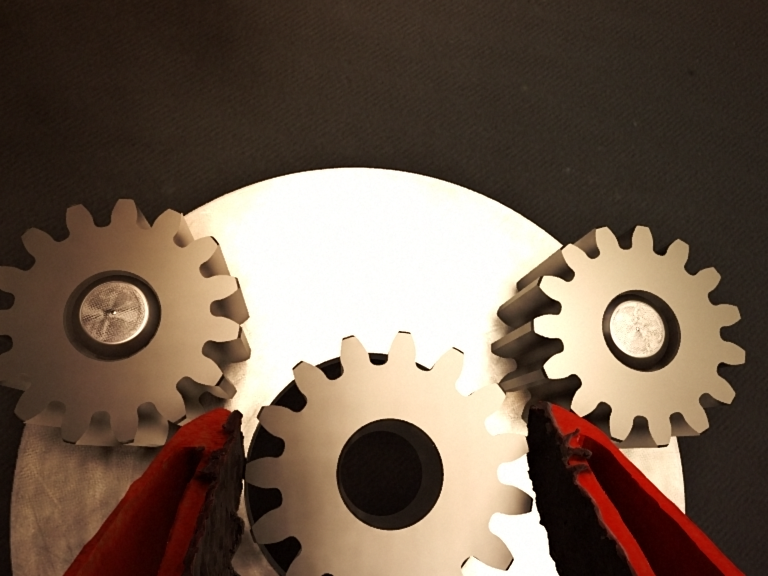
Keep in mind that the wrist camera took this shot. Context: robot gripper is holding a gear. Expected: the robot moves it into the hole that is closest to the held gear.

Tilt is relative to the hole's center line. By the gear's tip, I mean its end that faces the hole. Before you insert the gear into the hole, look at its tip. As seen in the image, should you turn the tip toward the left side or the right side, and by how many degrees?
The left side, 5 degrees
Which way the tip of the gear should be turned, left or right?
It should be turned to the left.
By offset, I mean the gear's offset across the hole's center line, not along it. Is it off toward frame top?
Yes
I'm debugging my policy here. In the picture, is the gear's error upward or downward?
Upward
